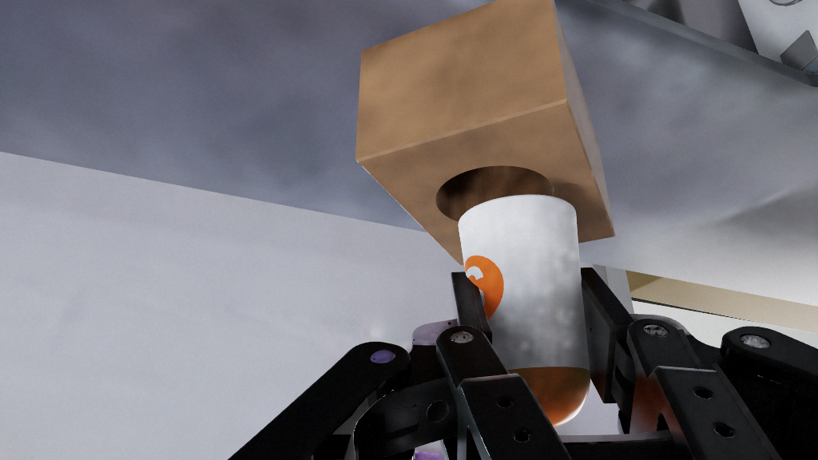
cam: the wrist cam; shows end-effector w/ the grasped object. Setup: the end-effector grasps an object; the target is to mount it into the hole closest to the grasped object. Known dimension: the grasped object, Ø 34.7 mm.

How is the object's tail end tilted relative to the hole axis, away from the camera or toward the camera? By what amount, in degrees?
Away, 6°
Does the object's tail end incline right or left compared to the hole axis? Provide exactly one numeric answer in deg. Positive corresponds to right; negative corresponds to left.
1
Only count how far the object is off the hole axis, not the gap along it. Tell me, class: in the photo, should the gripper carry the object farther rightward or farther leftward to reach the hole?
It should carry it farther leftward.
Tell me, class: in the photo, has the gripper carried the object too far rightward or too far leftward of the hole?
It has carried it too far rightward.
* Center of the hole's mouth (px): (494, 198)
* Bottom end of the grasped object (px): (515, 218)
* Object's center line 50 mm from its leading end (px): (535, 390)
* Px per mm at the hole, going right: 3.3
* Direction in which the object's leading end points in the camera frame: [-0.03, -0.92, 0.38]
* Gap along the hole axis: 7.8 mm
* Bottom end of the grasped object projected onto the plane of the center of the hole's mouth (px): (513, 196)
